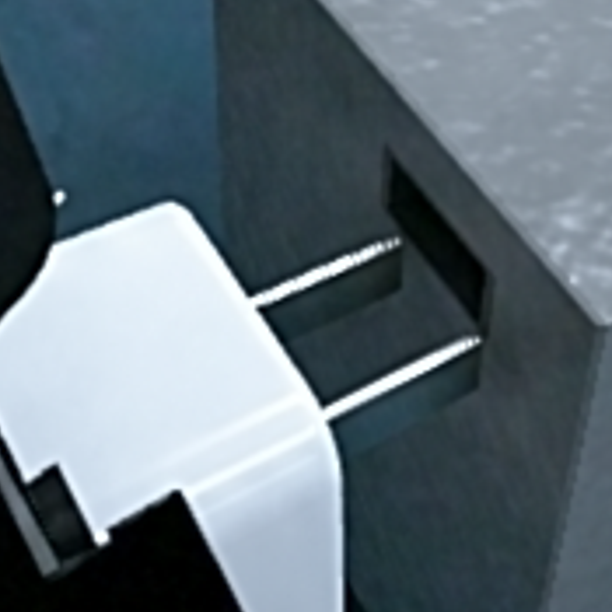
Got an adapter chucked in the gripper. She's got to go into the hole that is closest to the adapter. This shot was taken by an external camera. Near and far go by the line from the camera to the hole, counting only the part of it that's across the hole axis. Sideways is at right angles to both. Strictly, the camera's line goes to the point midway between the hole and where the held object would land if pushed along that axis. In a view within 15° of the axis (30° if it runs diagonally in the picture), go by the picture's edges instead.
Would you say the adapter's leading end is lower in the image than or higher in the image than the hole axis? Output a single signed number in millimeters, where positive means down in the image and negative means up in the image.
5

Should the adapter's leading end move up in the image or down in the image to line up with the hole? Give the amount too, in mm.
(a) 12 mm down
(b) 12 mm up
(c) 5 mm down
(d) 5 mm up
d

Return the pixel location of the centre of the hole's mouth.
[434, 239]

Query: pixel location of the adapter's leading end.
[438, 308]

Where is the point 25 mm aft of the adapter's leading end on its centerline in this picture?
[138, 452]

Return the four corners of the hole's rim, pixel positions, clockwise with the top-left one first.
[391, 154], [486, 270], [479, 326], [387, 210]

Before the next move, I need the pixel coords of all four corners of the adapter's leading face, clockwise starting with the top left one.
[397, 229], [485, 338], [482, 390], [396, 281]

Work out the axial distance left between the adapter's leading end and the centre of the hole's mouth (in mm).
2 mm

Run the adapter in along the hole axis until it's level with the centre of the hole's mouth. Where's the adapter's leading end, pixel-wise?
[455, 300]
